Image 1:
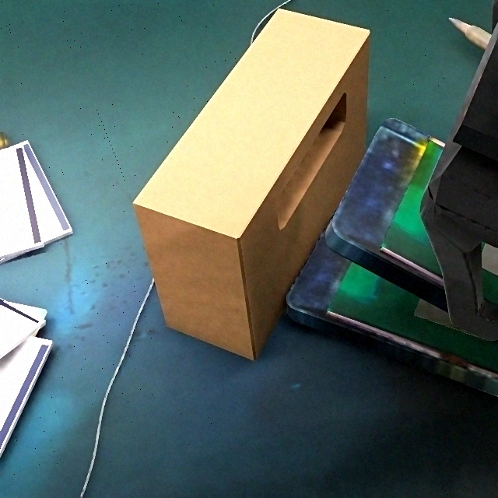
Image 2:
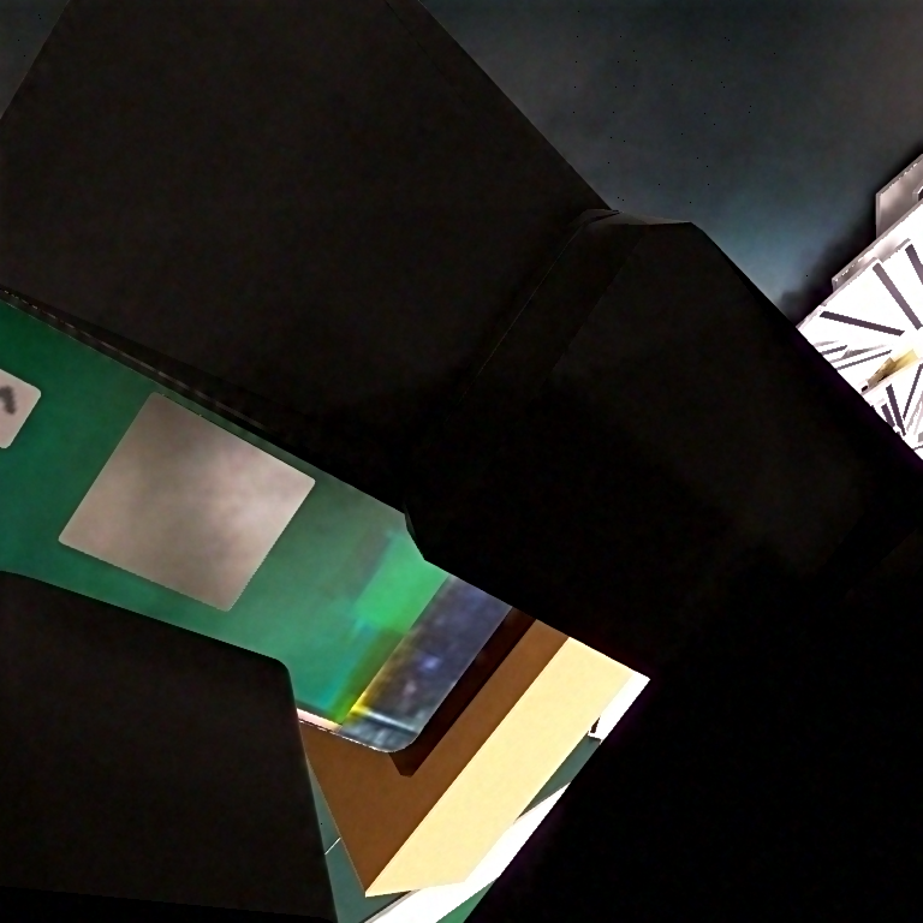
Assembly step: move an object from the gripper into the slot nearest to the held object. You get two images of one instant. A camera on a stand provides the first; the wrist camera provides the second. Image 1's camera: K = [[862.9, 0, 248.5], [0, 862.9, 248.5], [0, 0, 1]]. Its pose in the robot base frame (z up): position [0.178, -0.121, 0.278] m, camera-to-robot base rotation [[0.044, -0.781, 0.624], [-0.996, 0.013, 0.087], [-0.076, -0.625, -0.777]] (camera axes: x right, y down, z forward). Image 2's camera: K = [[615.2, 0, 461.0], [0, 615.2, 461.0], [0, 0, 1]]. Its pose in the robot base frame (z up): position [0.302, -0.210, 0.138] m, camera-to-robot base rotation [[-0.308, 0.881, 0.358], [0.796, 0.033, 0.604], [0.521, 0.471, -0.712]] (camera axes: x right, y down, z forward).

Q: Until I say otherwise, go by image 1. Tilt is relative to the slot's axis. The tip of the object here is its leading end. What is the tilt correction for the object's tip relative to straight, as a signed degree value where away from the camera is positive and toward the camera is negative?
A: +16°

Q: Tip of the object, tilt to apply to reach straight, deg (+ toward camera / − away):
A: -16°

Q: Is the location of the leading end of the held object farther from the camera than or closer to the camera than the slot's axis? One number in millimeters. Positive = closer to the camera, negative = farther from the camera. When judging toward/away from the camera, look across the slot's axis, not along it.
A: 18.4

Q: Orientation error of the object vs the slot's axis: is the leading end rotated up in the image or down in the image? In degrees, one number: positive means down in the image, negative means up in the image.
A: -11

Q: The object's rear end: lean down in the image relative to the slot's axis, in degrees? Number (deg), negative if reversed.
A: 11

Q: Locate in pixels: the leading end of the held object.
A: (353, 177)

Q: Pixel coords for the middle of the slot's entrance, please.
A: (313, 160)

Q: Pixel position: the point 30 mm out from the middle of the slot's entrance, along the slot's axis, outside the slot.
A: (392, 183)

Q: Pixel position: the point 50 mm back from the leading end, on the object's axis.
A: (487, 248)

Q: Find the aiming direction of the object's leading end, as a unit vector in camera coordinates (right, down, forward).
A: [-0.88, -0.47, 0.04]

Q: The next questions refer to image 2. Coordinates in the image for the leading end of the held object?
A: (473, 635)

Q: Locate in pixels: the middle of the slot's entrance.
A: (462, 659)

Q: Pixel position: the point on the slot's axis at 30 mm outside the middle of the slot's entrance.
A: (376, 635)

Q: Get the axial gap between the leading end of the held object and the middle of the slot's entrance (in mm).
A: 20.7 mm

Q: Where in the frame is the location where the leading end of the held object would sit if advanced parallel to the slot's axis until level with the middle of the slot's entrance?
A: (527, 653)

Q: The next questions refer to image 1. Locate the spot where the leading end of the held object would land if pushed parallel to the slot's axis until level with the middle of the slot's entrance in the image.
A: (297, 160)
